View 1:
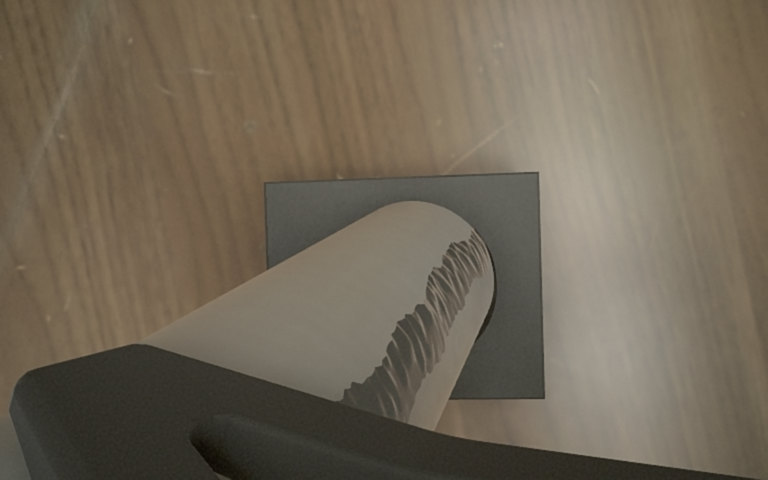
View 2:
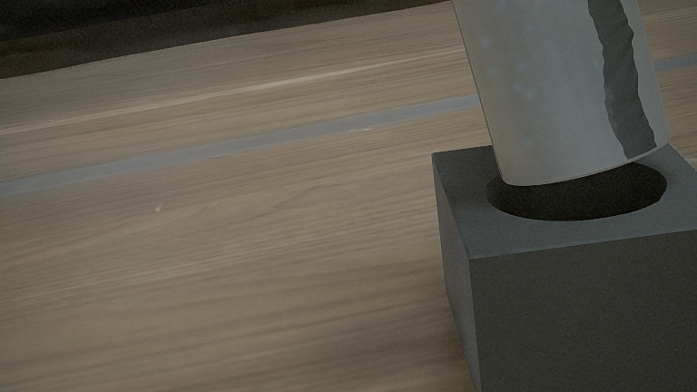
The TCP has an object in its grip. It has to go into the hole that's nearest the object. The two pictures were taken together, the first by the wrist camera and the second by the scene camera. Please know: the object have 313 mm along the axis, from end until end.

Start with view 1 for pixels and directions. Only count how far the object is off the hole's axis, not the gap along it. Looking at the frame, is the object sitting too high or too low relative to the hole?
Too high

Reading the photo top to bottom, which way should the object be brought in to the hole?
Toward the bottom

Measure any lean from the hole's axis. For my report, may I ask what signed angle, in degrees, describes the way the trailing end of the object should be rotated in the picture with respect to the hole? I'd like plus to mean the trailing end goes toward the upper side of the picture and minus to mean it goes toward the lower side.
+10°

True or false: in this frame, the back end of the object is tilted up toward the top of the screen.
False

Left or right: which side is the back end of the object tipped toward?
Left
